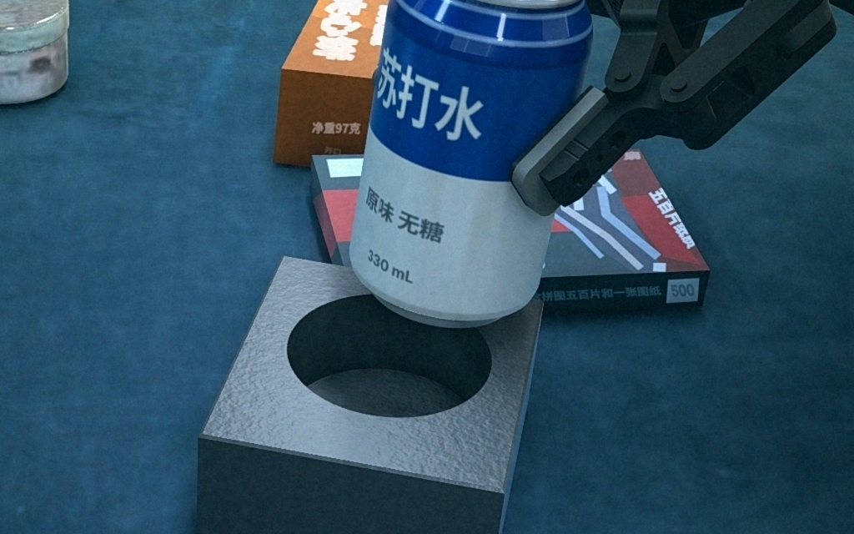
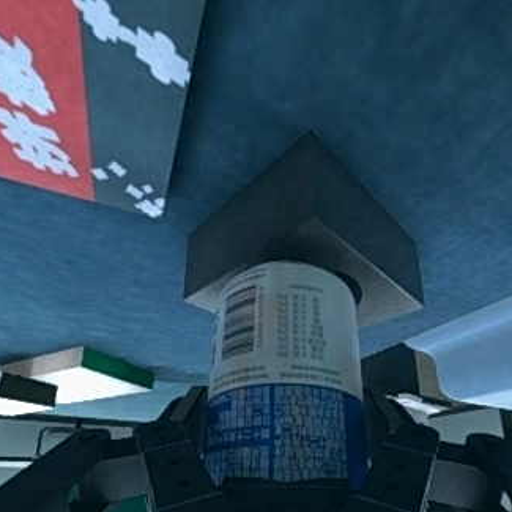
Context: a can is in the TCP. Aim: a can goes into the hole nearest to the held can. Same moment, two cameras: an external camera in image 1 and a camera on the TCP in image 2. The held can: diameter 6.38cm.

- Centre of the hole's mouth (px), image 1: (389, 352)
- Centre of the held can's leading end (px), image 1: (439, 289)
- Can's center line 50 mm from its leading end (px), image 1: (465, 156)
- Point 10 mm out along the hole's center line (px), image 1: (392, 327)
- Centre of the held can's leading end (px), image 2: (285, 294)
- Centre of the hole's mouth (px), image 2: (300, 301)
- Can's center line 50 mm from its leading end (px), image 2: (284, 393)
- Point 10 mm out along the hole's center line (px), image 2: (301, 317)
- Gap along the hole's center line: 10.6 mm
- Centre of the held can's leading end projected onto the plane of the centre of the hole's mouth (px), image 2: (285, 275)
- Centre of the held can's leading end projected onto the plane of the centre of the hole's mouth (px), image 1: (436, 315)

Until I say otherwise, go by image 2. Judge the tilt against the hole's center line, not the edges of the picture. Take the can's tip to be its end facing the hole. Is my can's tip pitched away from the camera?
Yes.

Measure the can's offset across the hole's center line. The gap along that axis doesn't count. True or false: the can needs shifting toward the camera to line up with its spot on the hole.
False

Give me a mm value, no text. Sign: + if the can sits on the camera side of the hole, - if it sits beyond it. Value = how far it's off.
26.3

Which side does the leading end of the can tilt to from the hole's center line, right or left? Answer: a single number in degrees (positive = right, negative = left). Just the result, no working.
1

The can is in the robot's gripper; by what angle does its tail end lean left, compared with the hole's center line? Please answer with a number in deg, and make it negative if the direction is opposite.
1

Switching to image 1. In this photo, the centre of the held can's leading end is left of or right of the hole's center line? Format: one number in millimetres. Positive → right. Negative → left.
14.2

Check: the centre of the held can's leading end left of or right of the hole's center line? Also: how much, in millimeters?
Right, 14.2 mm
